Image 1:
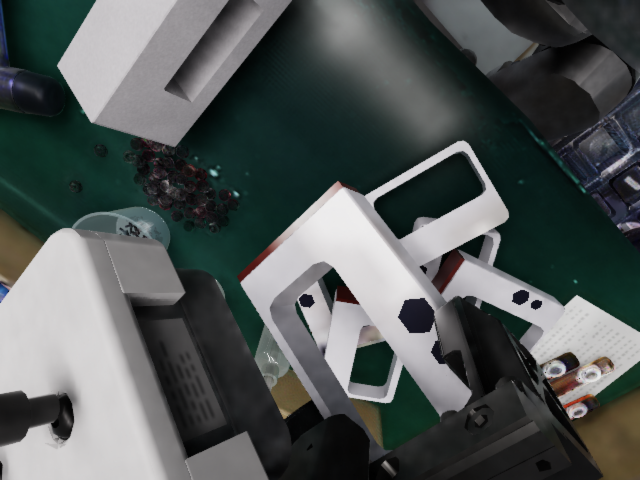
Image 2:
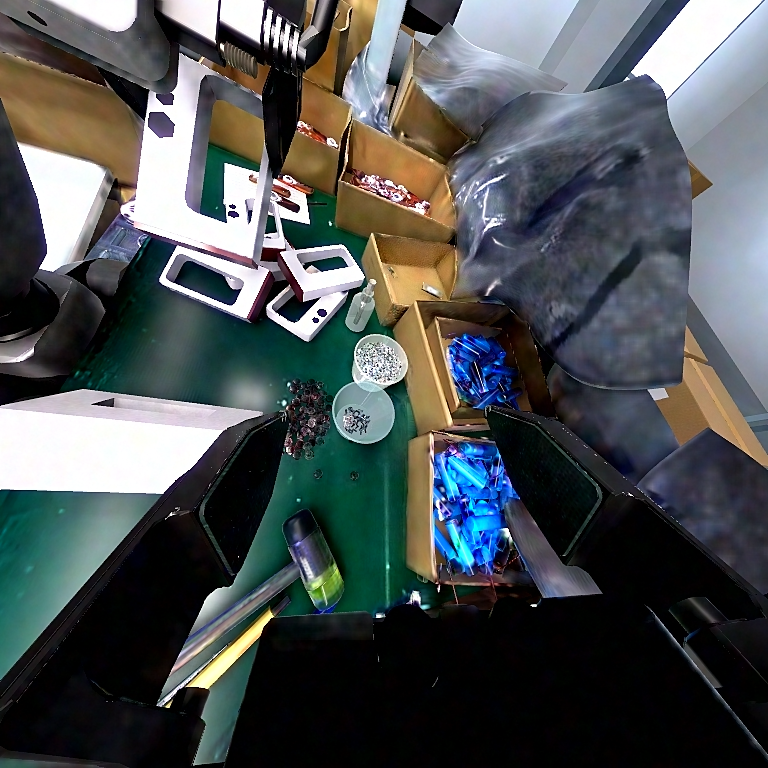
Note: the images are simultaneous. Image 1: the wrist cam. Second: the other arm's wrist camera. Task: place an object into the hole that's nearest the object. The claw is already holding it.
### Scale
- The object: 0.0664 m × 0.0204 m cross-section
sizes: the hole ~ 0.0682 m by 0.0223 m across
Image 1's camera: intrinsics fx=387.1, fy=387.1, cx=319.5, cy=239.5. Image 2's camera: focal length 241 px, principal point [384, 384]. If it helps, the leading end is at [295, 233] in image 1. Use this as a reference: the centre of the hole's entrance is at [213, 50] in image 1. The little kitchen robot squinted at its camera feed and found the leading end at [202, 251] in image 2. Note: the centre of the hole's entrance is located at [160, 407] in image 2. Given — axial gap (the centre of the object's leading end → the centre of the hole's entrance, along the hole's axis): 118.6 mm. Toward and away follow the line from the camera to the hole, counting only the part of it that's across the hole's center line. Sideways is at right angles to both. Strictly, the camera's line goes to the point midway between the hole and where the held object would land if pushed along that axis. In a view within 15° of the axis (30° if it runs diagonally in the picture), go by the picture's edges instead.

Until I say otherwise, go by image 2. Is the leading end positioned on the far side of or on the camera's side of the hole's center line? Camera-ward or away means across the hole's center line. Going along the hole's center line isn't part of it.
camera's side
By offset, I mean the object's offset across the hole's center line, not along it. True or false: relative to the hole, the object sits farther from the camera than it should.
False
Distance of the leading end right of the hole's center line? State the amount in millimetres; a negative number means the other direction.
12
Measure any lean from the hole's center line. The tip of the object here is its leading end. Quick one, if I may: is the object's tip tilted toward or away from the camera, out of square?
Away
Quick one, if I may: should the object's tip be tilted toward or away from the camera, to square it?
Toward
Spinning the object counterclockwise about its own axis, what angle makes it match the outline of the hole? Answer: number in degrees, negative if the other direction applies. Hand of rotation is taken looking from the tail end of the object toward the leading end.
0
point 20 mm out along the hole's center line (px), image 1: [231, 73]
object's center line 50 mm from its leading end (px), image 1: [358, 326]
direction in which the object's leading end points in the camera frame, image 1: [-0.54, -0.78, 0.33]
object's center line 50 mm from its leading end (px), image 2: [213, 171]
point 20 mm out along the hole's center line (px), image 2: [163, 382]
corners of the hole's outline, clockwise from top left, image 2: [89, 404], [114, 397], [216, 410], [205, 417]
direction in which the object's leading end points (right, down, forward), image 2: [-0.25, 0.96, 0.15]
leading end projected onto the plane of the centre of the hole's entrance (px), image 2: [180, 416]
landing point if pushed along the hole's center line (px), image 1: [173, 65]
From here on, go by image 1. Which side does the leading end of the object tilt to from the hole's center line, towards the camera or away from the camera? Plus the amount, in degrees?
away, 3°
